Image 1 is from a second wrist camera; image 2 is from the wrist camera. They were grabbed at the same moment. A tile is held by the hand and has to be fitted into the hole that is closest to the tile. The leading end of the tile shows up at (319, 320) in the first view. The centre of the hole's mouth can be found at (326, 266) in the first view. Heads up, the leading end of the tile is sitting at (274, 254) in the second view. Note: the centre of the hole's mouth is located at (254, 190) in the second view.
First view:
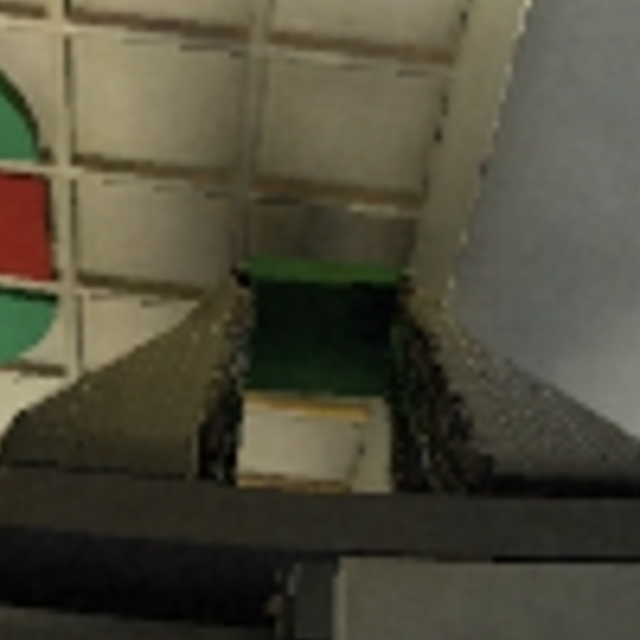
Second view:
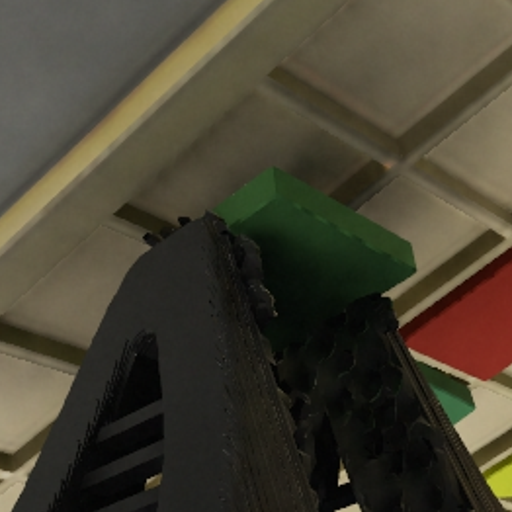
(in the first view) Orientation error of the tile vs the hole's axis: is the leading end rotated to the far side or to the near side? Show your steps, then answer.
If it were straight, the tile would be seen about 51° from end-on
It's seen about 44° from end-on
Its tail end leans 51 - 44 = 7° to the near side, so its leading end points to the far side
So: Far side

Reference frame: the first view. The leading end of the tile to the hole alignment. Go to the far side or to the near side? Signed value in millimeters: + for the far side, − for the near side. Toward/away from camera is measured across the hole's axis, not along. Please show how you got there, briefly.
The first view: leading end at (319, 320), hole at (326, 266)
The second view: leading end at (274, 254), hole at (254, 190)
Let g be the gap along the axis, d the offset away from the first view's camera, and s the offset to the right in the first view
s ≈ -0.1 mm
In the first view it looks 8.8 mm out along the axis: 0.75 g + 0.66 d = 8.8
In the second view it looks 8.7 mm out along the axis: 0.75 g - 0.4 d - 0.53 s = 8.7
Solving: g = 11.6 mm, d = 0.1 mm
So: -0.1

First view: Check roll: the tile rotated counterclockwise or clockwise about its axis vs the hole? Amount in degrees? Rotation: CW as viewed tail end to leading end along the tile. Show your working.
Across its leading end, its midline runs from (240, 315) to (399, 325)
Matched to the hole, that would run from (240, 313) to (399, 326)
So it's rolled about 1° counterclockwise
So: Counterclockwise, 1°

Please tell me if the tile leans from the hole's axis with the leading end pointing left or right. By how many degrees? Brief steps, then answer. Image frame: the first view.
Leading end at (319, 320)
10 mm back along its center line: (319, 364)
If it were straight, that would be at (314, 369)
The difference has a component of 3.7 px right
At about 6.39 px/mm, that's 3.7 / 6.39 = 0.6 mm
Its tail end leans asin(0.6 / 10) = 3° that way, so its leading end points left
So: Left, 3°
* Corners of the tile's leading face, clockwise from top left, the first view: (243, 254), (409, 265), (389, 380), (236, 370)
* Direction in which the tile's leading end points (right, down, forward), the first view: [0.04, -0.57, 0.82]
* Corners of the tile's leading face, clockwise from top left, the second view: (132, 266), (272, 162), (413, 242), (275, 330)
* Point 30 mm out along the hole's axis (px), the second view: (306, 374)
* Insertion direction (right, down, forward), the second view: [-0.24, -0.69, 0.69]
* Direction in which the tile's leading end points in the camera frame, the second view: [-0.11, -0.74, 0.67]
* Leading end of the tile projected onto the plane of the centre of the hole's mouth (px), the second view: (255, 190)
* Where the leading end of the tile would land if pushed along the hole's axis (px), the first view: (325, 267)
